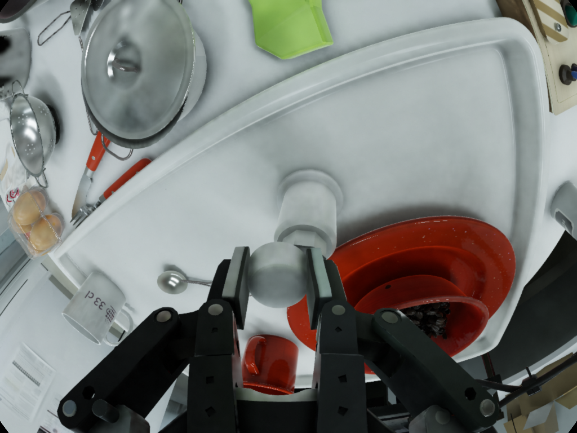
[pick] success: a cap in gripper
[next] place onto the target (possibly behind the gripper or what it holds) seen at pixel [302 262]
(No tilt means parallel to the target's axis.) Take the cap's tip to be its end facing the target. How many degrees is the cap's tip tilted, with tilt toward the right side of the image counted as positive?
-8°
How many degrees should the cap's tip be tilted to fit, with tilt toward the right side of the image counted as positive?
8°
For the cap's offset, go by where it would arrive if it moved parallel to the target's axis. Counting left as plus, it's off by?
11.9 mm
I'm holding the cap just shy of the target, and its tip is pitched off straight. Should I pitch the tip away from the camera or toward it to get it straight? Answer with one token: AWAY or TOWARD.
TOWARD
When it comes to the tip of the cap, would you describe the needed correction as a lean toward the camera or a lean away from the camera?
Toward
